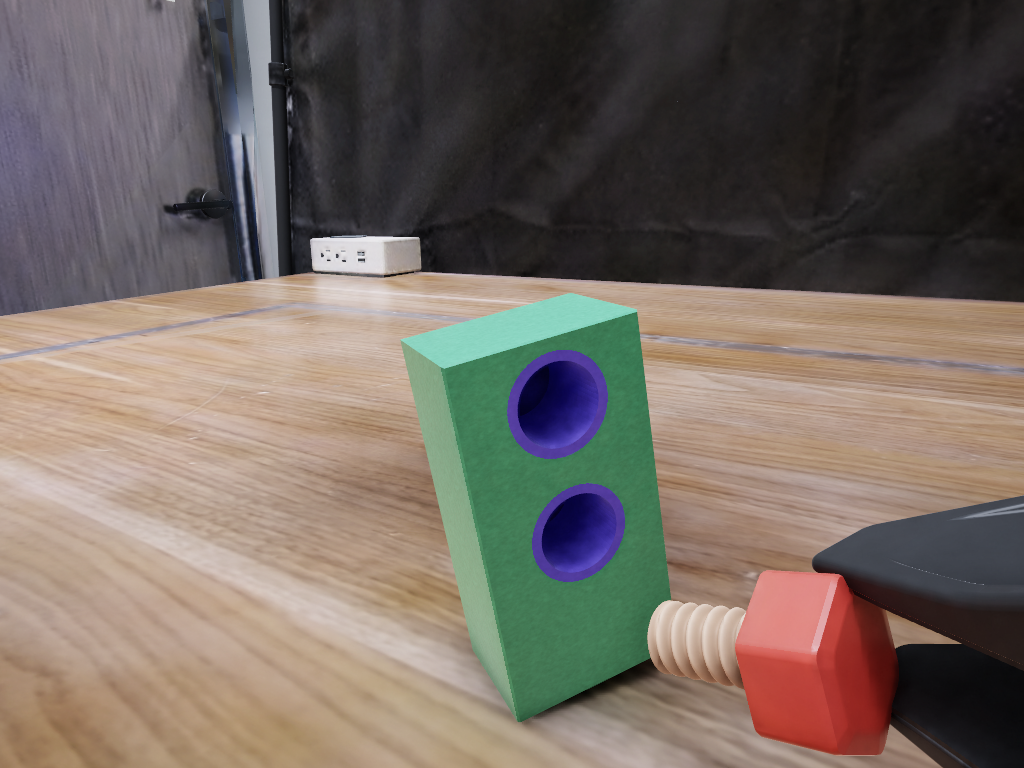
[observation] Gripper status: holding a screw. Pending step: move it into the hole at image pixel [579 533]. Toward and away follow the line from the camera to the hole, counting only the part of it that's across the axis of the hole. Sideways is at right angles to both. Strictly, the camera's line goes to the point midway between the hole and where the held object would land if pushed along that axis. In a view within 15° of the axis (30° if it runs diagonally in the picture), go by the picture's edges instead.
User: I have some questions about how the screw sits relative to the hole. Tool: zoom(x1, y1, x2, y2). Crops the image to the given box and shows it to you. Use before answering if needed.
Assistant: zoom(470, 288, 950, 768)
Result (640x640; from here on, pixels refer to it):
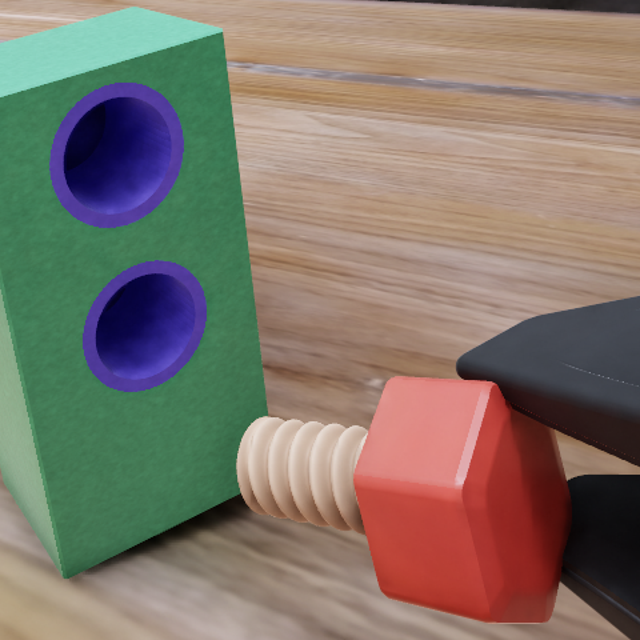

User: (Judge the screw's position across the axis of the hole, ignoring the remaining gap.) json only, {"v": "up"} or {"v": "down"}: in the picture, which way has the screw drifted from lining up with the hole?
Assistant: {"v": "down"}

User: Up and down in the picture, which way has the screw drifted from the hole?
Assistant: Down

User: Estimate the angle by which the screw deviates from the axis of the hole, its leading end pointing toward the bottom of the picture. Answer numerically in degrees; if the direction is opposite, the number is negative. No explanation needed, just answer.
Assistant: 28

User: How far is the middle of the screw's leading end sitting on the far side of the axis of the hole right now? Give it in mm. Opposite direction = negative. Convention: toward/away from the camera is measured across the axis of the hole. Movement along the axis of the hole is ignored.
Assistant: 11.1

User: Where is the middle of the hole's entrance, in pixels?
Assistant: (146, 327)

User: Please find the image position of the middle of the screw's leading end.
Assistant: (260, 464)

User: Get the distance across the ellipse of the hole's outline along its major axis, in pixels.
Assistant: 114 px

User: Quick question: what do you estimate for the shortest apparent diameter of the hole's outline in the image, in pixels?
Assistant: 90 px

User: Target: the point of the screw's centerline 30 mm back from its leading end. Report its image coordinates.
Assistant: (487, 498)

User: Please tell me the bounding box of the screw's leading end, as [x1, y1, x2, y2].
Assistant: [230, 416, 287, 513]

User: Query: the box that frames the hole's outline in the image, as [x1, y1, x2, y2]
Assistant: [95, 273, 195, 379]

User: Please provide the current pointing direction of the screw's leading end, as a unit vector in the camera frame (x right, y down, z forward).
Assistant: [-0.65, 0.14, 0.74]

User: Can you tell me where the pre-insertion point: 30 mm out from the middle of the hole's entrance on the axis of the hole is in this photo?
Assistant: (269, 433)

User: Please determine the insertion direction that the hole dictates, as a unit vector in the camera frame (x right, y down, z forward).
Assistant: [-0.40, -0.23, 0.89]

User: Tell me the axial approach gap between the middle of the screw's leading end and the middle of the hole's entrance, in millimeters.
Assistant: 22.2 mm

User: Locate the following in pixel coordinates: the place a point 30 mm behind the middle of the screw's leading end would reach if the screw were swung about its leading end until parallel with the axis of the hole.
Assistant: (433, 624)

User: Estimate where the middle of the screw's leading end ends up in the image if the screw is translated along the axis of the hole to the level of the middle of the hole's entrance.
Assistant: (173, 384)
